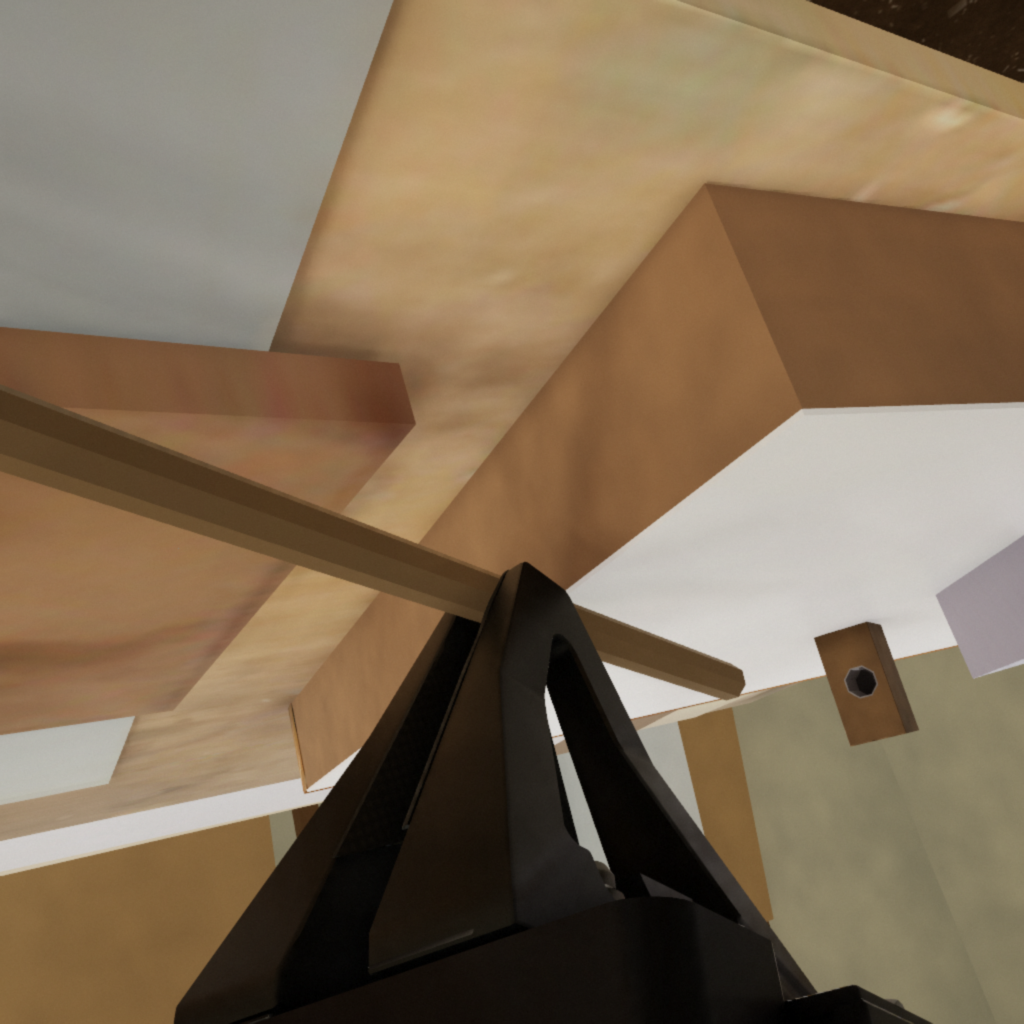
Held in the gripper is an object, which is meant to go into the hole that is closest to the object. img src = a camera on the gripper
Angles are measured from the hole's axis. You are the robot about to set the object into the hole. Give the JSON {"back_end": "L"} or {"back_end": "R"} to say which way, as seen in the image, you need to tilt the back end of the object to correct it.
{"back_end": "R"}

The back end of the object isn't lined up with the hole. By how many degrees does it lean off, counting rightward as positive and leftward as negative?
-6.2°

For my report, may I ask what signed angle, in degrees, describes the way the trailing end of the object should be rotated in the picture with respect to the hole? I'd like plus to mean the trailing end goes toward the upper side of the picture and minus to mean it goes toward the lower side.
-9.3°

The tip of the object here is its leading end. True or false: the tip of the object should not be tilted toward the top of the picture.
False

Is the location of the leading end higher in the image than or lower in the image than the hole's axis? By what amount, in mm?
higher, 0.4 mm

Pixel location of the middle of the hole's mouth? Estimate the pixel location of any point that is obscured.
(860, 681)

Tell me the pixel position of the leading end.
(728, 682)

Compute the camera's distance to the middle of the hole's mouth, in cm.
35.5 cm

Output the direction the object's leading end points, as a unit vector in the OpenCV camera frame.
[0.63, 0.30, 0.72]

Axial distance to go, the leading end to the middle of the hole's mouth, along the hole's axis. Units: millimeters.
Hard to tell when looking along the axis: probably 110 to 147 mm. A side view would help.

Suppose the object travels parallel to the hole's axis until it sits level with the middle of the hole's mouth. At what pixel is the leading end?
(851, 680)

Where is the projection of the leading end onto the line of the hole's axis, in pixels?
(741, 683)

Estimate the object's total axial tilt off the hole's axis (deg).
11.2°
